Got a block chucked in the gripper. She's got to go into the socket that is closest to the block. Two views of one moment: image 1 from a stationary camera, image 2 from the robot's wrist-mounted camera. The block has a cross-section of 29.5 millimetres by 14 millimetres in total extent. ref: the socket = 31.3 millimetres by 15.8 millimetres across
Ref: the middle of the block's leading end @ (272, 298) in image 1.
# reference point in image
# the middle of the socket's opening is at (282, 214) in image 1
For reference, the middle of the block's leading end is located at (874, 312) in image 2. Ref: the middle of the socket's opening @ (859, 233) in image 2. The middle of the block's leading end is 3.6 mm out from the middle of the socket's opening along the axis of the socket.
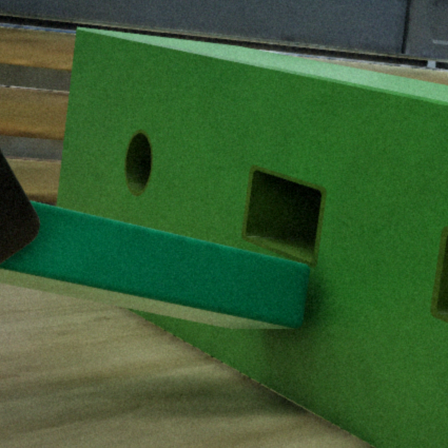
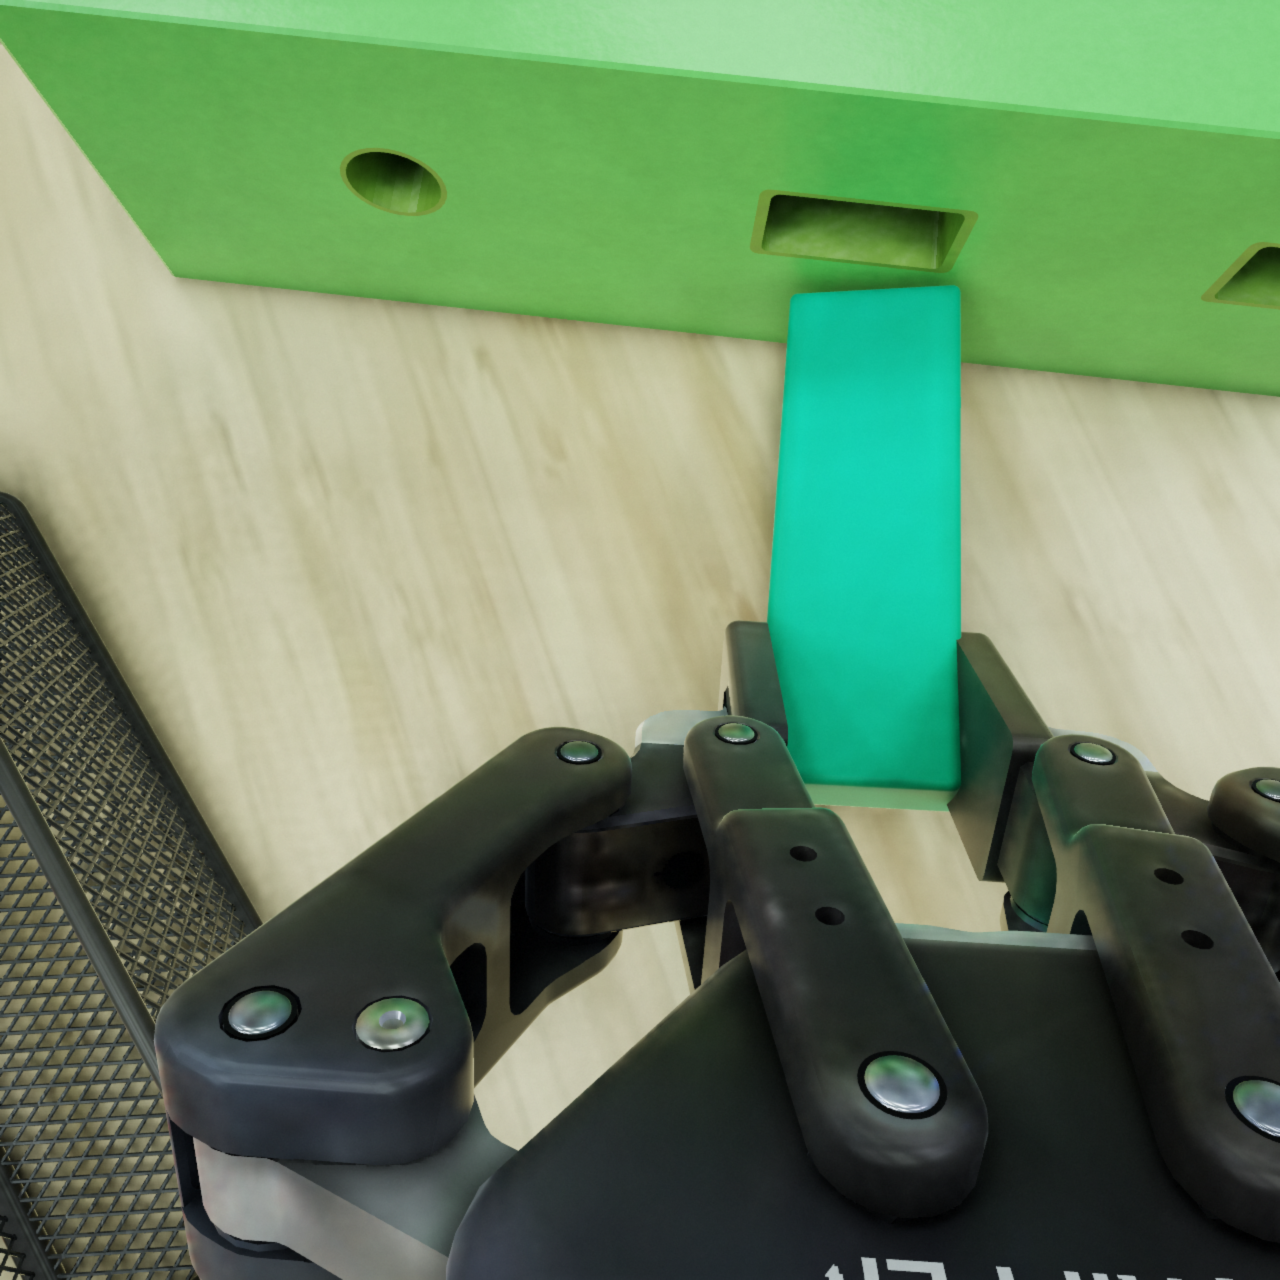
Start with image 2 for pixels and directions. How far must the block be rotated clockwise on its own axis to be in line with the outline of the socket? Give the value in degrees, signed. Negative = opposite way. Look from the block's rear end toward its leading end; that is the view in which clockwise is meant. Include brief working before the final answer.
Across its leading end, its midline runs from (792, 316) to (958, 308)
Matched to the socket, that would run from (793, 303) to (955, 321)
So it's rolled about 14° anticlockwise
So: 14
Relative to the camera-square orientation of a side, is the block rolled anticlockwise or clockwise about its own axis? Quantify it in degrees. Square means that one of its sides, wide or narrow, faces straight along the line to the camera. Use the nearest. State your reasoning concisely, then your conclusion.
Across its leading end, its midline runs from (792, 316) to (958, 308)
Square to the camera, that would run from (792, 314) to (958, 310)
So it's rolled about 2° anticlockwise
So: 2 deg anticlockwise
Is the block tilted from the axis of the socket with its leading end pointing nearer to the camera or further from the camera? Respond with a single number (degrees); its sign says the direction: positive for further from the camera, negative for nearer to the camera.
9
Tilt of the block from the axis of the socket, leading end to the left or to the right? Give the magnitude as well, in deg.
1 deg left
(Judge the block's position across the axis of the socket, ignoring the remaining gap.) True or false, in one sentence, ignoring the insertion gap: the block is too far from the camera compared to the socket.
True, it is too far from the camera.
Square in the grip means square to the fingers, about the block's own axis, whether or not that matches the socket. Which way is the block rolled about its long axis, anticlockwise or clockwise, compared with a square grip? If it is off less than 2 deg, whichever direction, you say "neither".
Anticlockwise
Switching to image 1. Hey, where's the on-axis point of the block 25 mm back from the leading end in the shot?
(173, 277)
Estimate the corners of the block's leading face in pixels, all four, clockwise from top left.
(242, 269), (313, 264), (304, 329), (233, 329)
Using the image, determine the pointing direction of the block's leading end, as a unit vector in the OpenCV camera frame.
[0.82, 0.21, 0.54]
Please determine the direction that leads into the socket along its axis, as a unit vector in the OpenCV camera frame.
[0.85, 0.05, 0.53]
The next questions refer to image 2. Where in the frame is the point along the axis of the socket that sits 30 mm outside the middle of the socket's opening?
(846, 398)
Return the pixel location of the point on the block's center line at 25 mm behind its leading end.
(870, 428)
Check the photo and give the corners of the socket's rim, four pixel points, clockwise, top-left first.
(772, 193), (967, 214), (939, 269), (760, 250)
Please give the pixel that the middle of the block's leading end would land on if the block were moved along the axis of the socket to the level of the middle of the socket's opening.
(875, 294)
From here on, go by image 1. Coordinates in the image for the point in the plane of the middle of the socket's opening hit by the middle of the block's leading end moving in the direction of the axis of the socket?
(286, 298)
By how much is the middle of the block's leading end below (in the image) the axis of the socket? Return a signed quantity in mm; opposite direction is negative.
18.7
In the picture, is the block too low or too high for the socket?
It's too low in the picture.
